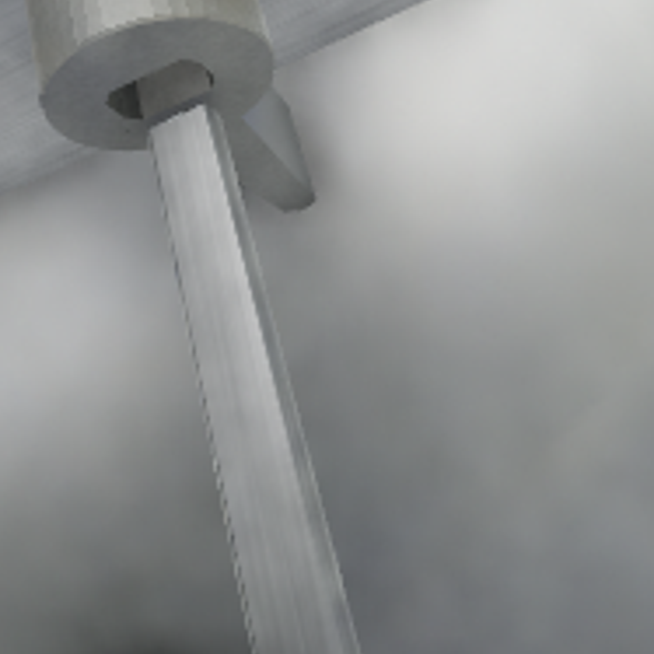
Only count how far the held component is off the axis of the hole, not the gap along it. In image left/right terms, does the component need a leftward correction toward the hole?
Yes
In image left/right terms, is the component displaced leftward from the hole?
No
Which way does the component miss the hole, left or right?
right
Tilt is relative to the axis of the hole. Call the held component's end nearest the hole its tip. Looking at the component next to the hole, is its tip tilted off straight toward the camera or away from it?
Its tip is tilted off away from the camera.
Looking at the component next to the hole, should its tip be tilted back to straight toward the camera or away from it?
Its tip should be tilted back toward the camera.
